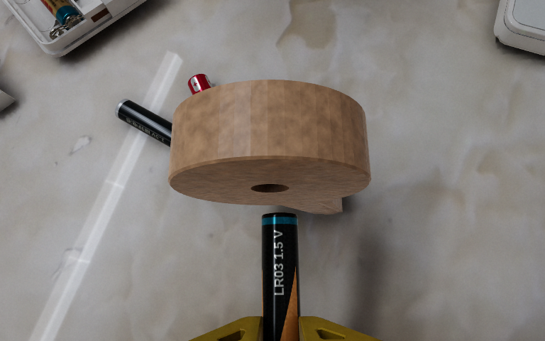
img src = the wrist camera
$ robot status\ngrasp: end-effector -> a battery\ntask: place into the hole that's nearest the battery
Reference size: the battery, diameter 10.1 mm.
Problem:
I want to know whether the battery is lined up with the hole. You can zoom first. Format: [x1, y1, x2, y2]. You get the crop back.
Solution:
[130, 101, 370, 341]
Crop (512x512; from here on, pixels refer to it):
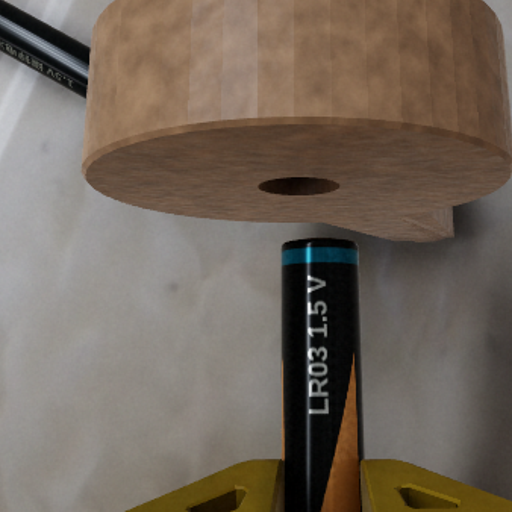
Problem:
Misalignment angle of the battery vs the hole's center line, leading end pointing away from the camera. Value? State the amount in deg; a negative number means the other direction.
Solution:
0
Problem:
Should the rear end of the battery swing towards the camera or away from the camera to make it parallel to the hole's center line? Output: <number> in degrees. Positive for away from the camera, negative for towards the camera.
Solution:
0
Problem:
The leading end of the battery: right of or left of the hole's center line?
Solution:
Right
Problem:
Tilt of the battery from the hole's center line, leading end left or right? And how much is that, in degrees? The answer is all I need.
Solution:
0°
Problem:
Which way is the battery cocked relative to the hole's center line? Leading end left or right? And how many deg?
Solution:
0°
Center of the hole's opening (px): (298, 186)
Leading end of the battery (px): (319, 240)
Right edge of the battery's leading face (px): (358, 239)
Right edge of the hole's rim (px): (340, 186)
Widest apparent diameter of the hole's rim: 82 px
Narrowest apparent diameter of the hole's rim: 18 px
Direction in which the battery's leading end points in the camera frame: [-0.01, -0.96, 0.27]
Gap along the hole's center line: 7.0 mm
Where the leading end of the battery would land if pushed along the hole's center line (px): (318, 188)
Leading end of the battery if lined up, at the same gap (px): (299, 239)
